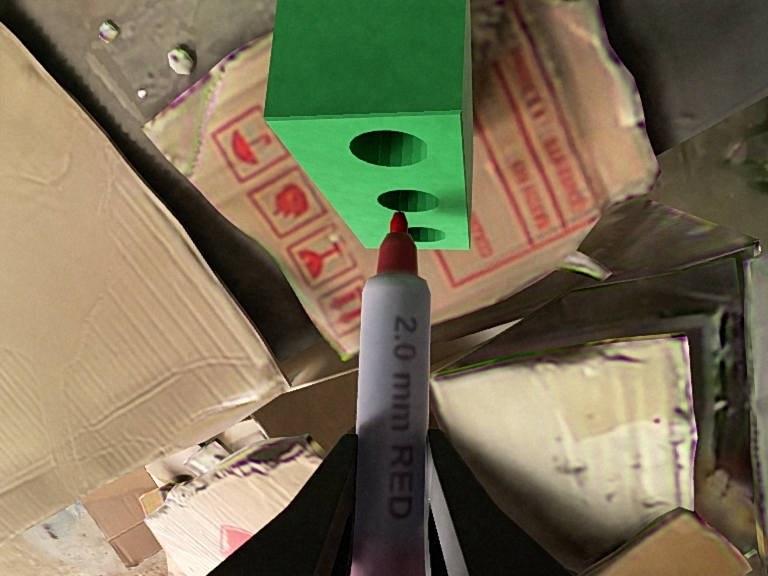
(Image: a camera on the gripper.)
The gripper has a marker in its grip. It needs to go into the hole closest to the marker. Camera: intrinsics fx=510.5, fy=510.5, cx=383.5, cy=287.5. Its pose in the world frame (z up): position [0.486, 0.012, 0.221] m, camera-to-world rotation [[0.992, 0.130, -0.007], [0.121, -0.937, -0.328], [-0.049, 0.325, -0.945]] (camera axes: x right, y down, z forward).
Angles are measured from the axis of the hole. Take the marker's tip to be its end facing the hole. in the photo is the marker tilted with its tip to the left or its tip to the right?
left

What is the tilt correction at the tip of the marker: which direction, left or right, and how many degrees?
Right, 2°

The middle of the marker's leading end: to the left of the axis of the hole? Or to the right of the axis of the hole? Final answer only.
left

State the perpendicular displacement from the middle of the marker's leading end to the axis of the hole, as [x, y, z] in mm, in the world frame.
[2.0, 0.1, 0.0]

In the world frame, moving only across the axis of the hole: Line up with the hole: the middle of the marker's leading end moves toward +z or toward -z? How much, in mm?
0 mm

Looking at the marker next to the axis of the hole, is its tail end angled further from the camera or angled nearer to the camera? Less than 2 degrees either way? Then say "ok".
ok

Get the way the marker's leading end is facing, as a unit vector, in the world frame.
[-0.09, 0.87, -0.48]

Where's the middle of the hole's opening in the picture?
(408, 201)

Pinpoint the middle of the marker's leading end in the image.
(399, 211)

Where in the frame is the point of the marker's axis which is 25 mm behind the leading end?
(396, 314)

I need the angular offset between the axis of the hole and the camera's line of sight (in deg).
70

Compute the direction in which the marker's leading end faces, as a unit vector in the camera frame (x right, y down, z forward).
[0.04, -0.98, 0.17]

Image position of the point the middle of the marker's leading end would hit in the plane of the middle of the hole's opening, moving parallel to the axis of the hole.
(400, 201)

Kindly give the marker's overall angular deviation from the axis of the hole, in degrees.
2
